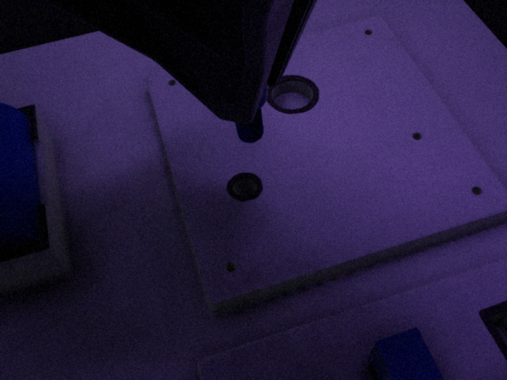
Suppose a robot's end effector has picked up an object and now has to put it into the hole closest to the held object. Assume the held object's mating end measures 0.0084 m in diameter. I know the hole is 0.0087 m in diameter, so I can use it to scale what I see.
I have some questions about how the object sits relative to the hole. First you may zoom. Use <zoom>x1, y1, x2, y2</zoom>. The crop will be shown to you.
<zoom>190, 90, 320, 220</zoom>
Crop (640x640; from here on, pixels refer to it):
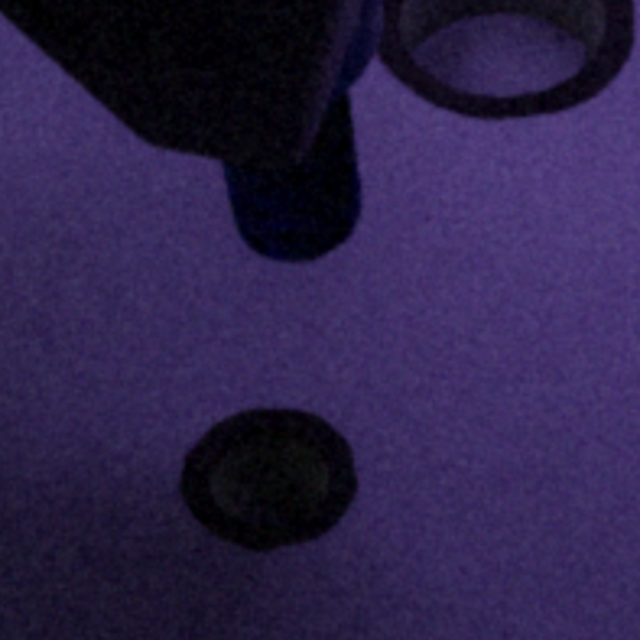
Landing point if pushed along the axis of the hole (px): (318,460)
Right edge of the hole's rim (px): (329,470)
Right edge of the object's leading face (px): (363,202)
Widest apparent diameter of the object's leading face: 131 px
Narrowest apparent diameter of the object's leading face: 110 px
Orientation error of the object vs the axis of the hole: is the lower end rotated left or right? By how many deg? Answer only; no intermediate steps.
Right, 2 degrees
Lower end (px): (298,209)
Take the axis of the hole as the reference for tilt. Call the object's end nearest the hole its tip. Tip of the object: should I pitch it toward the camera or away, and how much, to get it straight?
Toward, 9°
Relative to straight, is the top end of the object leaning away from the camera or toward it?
It leans 9 degrees toward the camera.
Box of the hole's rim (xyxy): [210, 428, 327, 526]
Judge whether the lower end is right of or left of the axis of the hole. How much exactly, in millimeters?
Right, 3.7 mm
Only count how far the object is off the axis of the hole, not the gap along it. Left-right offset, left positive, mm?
-3.7 mm
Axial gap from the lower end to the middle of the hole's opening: 28.7 mm
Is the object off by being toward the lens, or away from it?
Away from the lens, 1.0 mm.
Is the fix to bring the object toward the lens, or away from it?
Toward the lens, 1.0 mm.
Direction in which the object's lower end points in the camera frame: [0.08, 0.41, 0.91]
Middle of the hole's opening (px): (269,476)
